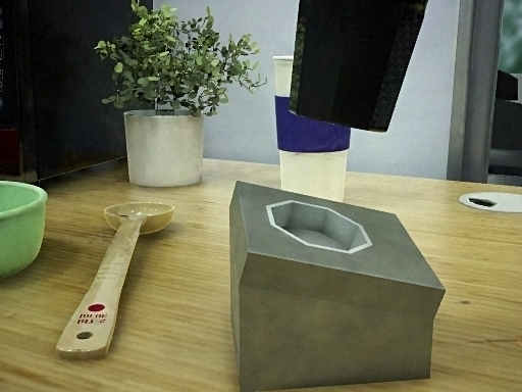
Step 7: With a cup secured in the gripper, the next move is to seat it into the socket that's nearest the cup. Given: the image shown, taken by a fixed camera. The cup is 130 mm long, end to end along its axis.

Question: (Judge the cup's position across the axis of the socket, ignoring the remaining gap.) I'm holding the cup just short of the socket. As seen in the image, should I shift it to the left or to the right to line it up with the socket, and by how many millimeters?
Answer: To the right, 7.8 mm
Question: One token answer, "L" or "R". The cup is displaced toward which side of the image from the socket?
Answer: L
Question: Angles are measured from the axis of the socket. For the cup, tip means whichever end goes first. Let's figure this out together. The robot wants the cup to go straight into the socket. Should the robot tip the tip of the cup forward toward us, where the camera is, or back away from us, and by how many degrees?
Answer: Back away from us, 10 degrees.
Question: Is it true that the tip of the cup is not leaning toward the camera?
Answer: No
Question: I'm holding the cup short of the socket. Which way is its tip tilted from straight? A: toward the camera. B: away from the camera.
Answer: A
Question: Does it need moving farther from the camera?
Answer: No.
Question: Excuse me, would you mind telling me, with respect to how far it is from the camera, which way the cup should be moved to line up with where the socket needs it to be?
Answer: Nearer the camera
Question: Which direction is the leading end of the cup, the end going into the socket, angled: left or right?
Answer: right
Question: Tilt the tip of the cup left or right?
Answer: Left
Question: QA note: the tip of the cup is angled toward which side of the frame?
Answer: Right
